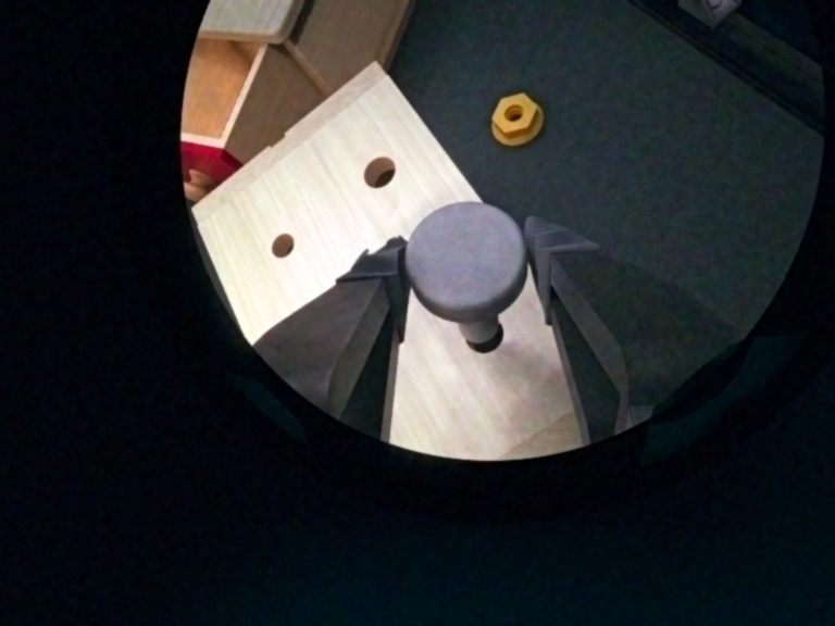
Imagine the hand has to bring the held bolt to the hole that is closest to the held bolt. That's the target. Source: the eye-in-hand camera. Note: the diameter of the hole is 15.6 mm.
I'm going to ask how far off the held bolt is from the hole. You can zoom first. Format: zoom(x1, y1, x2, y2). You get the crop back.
zoom(360, 230, 530, 400)
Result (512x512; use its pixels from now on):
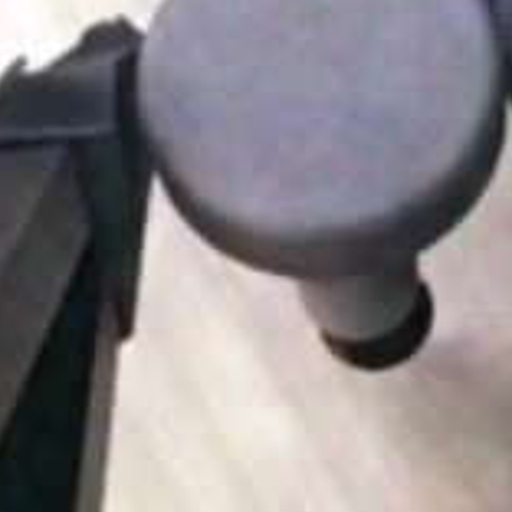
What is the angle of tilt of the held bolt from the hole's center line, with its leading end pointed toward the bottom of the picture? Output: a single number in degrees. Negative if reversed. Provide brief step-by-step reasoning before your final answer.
Leading end at x=358, y=284
50 mm back along its center line: x=320, y=90
If it were straight, that would be at x=223, y=157
The difference has a component of 59.6 px toward the top of the picture
At about 10.17 px/mm, that's 59.6 / 10.17 = 5.9 mm
Its rear end leans asin(5.9 / 50) = 7° that way, so its leading end points toward the bottom of the picture
Answer: 7
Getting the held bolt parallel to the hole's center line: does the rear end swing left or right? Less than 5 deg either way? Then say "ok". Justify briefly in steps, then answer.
Leading end at x=358, y=284
50 mm back along its center line: x=320, y=90
If it were straight, that would be at x=223, y=157
The difference has a component of 95.6 px right
At about 10.41 px/mm, that's 95.6 / 10.41 = 9.2 mm
Its rear end leans asin(9.2 / 50) = 11° that way, so its leading end points left
Answer: Left
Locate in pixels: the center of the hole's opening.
x=374, y=312
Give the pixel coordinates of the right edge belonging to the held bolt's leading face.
x=419, y=283
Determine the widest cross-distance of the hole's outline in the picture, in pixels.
119 px
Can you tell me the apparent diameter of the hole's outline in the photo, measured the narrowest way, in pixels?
112 px
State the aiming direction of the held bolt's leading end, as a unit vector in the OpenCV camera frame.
[0.17, 0.38, 0.91]
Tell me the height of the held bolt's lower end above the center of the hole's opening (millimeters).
19.1 mm
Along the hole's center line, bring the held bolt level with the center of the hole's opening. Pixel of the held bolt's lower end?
x=395, y=319
